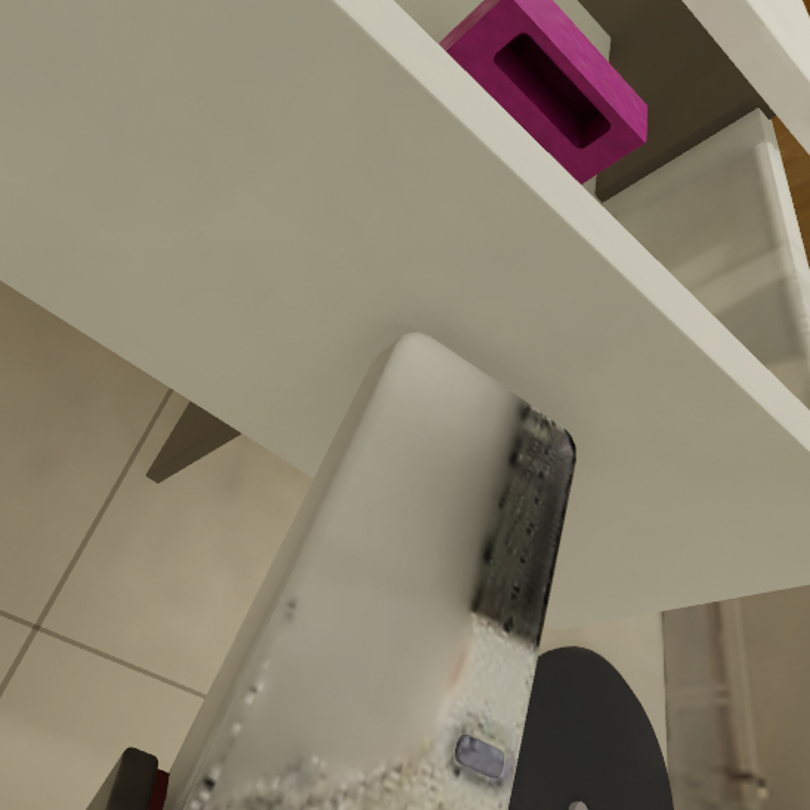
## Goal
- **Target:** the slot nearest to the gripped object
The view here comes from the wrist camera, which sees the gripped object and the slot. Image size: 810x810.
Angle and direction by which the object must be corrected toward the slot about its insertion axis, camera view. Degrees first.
9° clockwise

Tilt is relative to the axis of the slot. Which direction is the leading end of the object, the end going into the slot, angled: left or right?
right

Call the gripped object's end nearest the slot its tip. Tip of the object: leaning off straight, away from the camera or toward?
Toward
